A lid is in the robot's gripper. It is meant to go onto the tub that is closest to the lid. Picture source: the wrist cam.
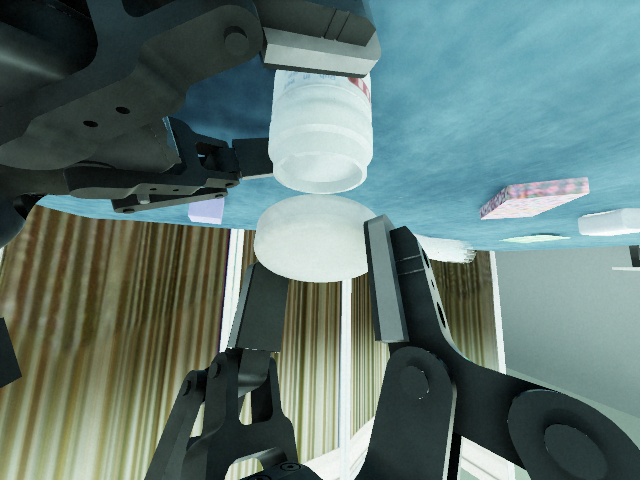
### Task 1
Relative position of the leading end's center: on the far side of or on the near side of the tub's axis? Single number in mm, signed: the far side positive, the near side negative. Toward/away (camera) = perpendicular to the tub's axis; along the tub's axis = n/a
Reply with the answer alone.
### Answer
0

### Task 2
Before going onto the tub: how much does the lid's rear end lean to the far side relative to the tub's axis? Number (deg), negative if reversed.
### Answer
-24.7

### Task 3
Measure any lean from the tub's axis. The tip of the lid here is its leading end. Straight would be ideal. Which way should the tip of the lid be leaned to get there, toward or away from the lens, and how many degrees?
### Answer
Toward the lens, 24.7°

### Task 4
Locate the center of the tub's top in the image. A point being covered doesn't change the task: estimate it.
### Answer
[319, 177]

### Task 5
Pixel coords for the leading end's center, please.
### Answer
[319, 237]

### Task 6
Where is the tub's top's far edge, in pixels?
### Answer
[319, 194]

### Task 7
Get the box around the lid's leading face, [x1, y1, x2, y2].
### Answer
[257, 193, 381, 263]

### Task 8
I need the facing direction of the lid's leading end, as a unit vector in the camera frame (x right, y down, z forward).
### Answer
[0.02, -0.84, 0.54]

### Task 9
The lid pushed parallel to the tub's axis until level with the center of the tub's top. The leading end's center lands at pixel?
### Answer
[320, 177]

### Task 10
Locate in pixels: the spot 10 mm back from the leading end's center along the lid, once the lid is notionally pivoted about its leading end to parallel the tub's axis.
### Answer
[318, 258]
